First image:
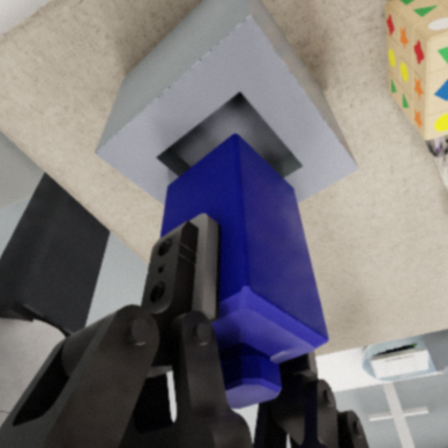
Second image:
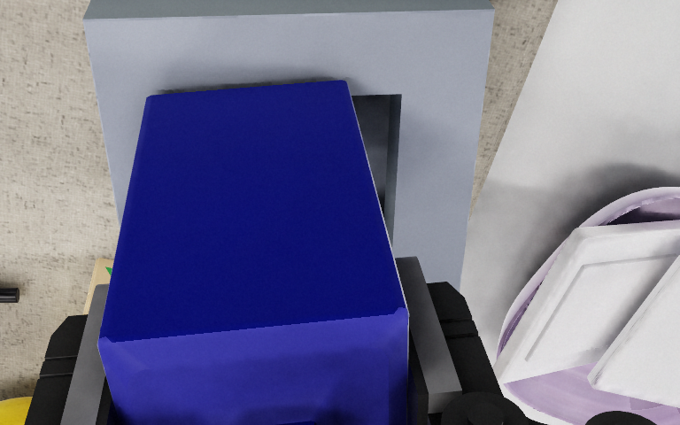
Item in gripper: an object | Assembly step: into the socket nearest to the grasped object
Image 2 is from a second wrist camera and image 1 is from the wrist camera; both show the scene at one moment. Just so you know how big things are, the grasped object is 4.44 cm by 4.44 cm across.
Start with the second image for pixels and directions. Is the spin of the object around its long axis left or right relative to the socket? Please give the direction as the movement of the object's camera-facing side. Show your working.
Across its leading end, its midline runs from [161, 180] to [350, 163]
Matched to the socket, that would run from [160, 176] to [350, 167]
So it's rolled about 3° left
Final answer: Left

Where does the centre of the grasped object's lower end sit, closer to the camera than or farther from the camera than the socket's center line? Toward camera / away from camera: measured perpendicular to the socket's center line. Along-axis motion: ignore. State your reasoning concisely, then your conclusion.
The second image: leading end at [256, 171], socket at [297, 187]
The first image: leading end at [231, 187], socket at [230, 161]
Let g be the gap along the axis, d the offset away from the second image's camera, and s the offset to the right in the second image
s ≈ -9.4 mm
In the second image it looks -4.7 mm out along the axis: 0.54 g + 0.84 d + 0.04 s = -4.7
In the first image it looks 12.2 mm out along the axis: 0.6 g - 0.48 d - 0.64 s = 12.2
Solving: g = 4.1 mm, d = -7.8 mm
Final answer: Closer

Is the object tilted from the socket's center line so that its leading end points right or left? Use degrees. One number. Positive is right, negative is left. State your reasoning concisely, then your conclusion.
Leading end at [256, 171]
50 mm back along its center line: [262, 313]
If it were straight, that would be at [259, 314]
The difference has a component of 3.1 px right
At about 5.47 px/mm, that's 3.1 / 5.47 = 0.6 mm
Its rear end leans asin(0.6 / 50) = 1° that way, so its leading end points left
Final answer: -1

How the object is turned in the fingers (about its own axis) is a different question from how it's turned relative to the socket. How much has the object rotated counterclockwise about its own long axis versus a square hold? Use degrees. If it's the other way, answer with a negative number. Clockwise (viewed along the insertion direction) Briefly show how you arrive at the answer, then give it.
Across its leading end, its midline runs from [161, 180] to [350, 163]
Square in the fingers, that would run from [160, 179] to [350, 164]
So it's rolled about 1° counterclockwise
Final answer: 1

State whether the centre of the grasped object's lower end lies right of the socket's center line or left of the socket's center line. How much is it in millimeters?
Left, 9.4 mm
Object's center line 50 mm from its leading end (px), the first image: [235, 272]
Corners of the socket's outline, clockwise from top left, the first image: [155, 157], [240, 90], [303, 166], [223, 214]
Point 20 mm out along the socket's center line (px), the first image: [232, 190]
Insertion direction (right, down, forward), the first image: [-0.02, -0.71, 0.70]
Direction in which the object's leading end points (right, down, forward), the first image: [-0.01, -0.71, 0.70]
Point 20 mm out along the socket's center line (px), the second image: [301, 236]
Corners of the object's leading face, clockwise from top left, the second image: [144, 93], [347, 77], [353, 238], [175, 255]
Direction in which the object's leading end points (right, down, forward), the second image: [-0.11, -0.56, 0.82]
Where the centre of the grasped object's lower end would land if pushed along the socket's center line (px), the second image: [256, 162]
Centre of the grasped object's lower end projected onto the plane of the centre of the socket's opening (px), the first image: [230, 181]
